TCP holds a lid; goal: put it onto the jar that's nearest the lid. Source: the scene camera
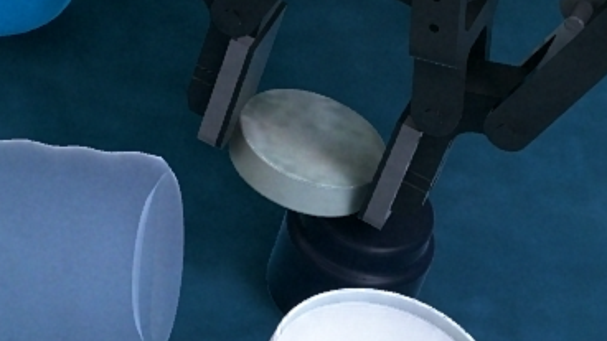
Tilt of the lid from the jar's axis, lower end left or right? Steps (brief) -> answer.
Lower end at (302, 167)
10 mm back along its center line: (314, 137)
If it were straight, that would be at (311, 140)
The difference has a component of 1.2 px right
At about 3.92 px/mm, that's 1.2 / 3.92 = 0.3 mm
Its top leans asin(0.3 / 10) = 2° that way, so its lower end points left
Answer: left

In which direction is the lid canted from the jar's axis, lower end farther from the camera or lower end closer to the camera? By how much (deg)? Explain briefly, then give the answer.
If it were straight, the lid would be seen about 47° from end-on
It's seen about 56° from end-on
Its top leans 56 - 47 = 9° farther from the camera, so its lower end points closer to the camera
Answer: 9° closer
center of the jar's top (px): (372, 202)
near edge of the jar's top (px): (356, 245)
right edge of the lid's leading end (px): (374, 196)
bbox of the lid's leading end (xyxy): [227, 118, 375, 218]
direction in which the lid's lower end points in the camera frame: [-0.32, 0.75, 0.58]
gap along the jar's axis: 5.1 mm
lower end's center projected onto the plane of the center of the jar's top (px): (297, 181)
